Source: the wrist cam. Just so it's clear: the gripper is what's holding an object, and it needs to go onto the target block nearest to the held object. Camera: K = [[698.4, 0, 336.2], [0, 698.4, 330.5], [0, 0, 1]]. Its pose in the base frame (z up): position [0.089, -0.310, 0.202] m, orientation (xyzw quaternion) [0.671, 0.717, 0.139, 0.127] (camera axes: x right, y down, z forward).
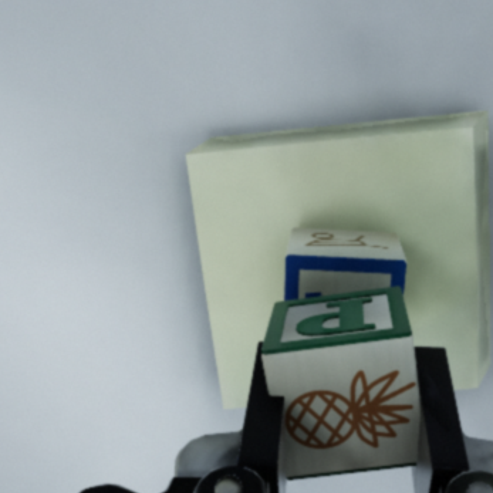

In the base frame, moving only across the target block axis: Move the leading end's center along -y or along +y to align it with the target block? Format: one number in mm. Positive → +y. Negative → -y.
-0.9
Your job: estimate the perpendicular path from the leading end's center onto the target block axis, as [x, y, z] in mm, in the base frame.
[-5.6, -0.9, 0.0]
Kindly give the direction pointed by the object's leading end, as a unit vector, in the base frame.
[0.01, 0.02, -1.00]
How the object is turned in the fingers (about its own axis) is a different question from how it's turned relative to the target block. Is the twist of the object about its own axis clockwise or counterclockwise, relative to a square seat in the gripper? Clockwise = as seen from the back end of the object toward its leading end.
counterclockwise
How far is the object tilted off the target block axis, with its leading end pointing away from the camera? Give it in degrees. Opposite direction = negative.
0
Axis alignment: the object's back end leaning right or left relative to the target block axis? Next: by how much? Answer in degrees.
1 degree left
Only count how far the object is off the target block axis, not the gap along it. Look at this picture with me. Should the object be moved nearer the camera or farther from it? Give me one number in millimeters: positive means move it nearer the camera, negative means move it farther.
+5.6 mm
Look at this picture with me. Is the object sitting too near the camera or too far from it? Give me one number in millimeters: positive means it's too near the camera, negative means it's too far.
-5.6 mm
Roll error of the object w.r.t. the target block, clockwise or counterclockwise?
counterclockwise
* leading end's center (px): (345, 352)
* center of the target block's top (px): (343, 315)
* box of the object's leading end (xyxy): [274, 285, 413, 414]
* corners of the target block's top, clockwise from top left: (284, 254), (407, 259), (397, 371), (282, 367)
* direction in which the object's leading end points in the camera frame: [0.01, -0.36, 0.93]
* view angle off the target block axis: 20 degrees
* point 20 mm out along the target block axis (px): (344, 346)
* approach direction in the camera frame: [0.00, -0.37, 0.93]
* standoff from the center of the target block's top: 10.1 mm
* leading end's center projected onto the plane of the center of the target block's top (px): (345, 336)
